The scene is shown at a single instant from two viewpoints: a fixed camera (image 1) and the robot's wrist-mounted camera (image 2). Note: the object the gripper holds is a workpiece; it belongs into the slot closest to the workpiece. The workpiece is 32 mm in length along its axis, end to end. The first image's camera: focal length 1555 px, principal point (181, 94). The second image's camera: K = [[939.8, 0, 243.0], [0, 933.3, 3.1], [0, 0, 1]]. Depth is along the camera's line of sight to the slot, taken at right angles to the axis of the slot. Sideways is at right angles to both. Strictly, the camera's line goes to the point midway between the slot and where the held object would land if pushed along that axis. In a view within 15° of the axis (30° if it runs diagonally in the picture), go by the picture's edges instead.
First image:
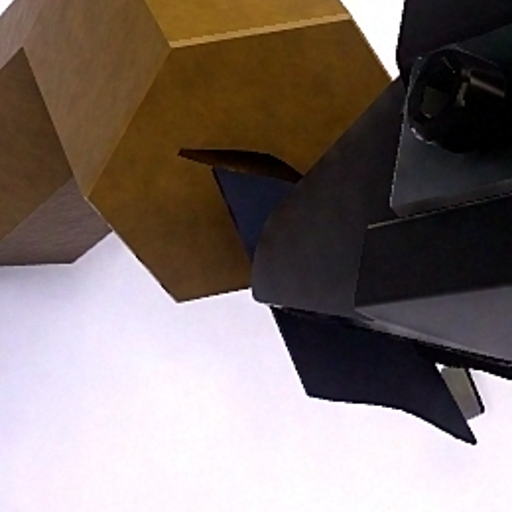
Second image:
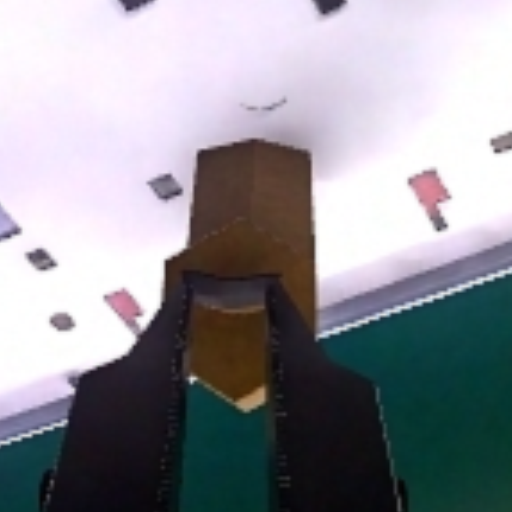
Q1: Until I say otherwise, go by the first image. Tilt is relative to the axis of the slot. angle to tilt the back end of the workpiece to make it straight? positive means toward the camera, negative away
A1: -5°
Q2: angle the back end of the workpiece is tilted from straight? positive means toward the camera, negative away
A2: +5°
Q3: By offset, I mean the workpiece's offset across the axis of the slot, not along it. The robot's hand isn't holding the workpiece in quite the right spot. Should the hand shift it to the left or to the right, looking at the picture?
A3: It should shift it to the left.
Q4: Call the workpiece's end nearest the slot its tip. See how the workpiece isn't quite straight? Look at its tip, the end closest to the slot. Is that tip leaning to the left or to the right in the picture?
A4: Right
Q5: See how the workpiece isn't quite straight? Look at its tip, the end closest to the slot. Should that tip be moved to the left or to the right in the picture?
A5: Left
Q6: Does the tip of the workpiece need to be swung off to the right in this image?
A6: No.
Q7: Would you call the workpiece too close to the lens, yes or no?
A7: No
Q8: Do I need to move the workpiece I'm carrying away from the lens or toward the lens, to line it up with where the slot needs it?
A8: I need to move it toward the lens.
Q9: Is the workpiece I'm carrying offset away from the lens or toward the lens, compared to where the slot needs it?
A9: It's offset away from the lens.
